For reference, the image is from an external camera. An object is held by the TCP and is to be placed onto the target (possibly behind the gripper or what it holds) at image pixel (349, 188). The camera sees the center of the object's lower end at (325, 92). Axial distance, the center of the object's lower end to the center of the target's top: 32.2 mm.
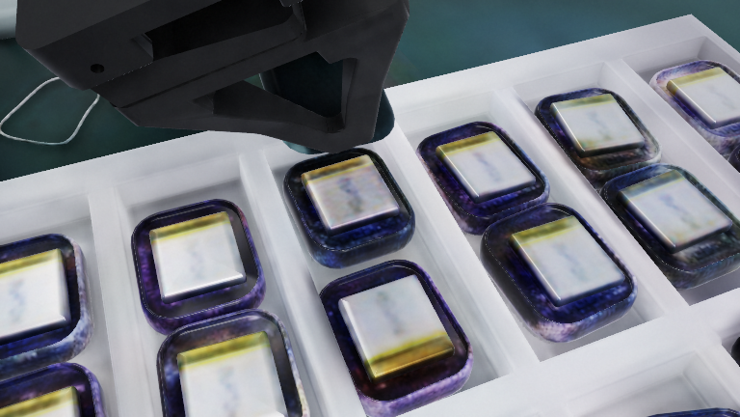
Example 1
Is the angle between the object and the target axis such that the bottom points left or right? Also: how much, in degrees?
6° left

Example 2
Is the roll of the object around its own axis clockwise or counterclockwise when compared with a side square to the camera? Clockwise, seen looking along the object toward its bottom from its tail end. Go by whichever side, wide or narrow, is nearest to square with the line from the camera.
Counterclockwise

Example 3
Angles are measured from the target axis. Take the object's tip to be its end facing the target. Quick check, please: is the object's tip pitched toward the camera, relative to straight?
No

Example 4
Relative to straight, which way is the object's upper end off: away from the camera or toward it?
Its upper end is off toward the camera.

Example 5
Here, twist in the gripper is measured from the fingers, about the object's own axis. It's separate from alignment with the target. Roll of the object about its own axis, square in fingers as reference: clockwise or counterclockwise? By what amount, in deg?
7° counterclockwise

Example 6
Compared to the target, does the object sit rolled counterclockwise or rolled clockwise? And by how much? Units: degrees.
3° clockwise

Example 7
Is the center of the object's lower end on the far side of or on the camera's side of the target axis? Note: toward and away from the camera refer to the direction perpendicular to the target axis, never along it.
Far side

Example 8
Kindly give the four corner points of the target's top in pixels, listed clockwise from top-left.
(299, 171), (368, 152), (401, 206), (328, 229)

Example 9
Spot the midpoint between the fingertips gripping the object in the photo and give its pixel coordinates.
(339, 86)

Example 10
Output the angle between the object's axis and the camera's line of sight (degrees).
40

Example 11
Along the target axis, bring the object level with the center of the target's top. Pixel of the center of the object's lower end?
(329, 162)
